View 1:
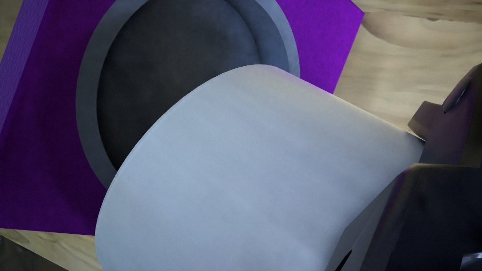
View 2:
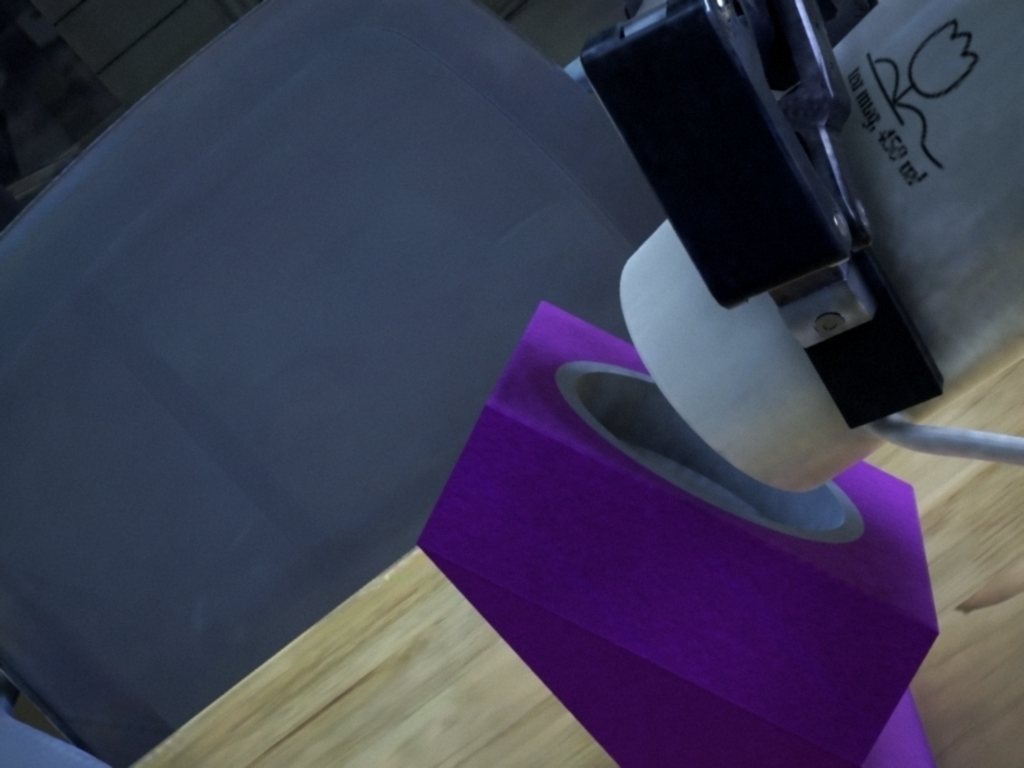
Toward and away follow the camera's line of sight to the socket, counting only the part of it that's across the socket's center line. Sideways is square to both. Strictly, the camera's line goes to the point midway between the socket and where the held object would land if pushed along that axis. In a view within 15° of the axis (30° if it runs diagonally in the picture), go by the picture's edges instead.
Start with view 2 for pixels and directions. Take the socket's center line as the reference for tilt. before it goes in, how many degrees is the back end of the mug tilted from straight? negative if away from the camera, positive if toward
+13°

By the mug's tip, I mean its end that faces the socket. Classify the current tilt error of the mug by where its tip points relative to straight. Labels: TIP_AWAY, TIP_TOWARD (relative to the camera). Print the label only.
TIP_AWAY

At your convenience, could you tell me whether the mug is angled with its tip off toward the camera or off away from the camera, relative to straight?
Away

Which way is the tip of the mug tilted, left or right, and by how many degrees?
Left, 21 degrees

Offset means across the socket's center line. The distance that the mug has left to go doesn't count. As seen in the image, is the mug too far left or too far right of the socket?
Too far left

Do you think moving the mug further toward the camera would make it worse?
Yes

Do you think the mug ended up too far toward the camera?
Yes
